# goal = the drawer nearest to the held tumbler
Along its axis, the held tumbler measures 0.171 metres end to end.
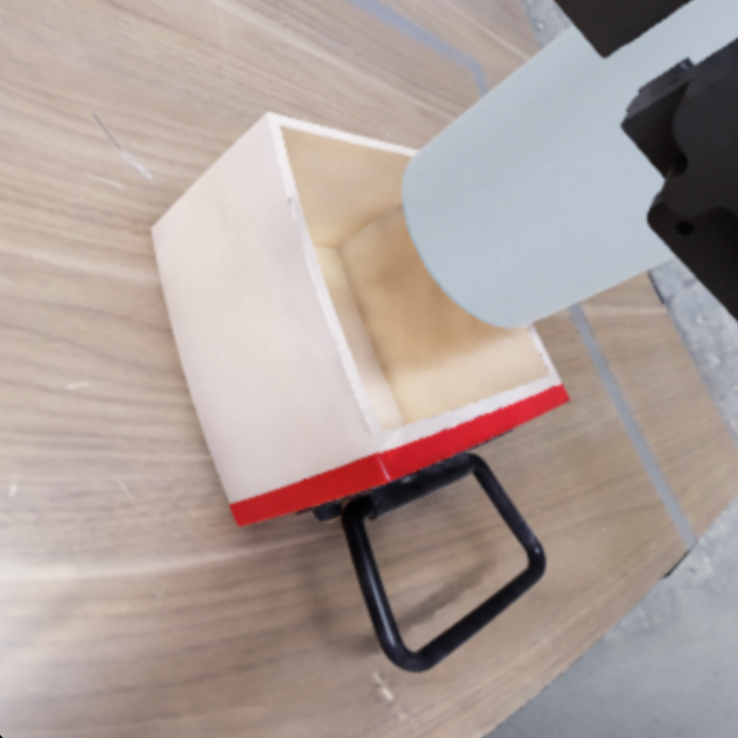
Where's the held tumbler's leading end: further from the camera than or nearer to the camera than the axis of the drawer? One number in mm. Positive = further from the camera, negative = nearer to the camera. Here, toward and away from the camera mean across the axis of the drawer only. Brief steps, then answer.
Leading end at (475, 236), drawer at (424, 269)
Gap along the axis ≈ 23.1 mm
Pushed straight in, it lands at (430, 264)
Its miss has a component of 7.9 px further from the camera
Scale that way ≈ 1.49 px/mm
Offset = 7.9 / 1.49 = 5.3 mm
So: 5.3
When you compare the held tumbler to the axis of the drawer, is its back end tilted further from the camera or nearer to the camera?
nearer
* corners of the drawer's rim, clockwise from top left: (278, 122), (454, 165), (550, 375), (382, 433)
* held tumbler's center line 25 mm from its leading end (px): (528, 203)
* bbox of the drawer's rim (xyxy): [278, 122, 550, 433]
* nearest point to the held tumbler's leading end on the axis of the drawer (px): (469, 241)
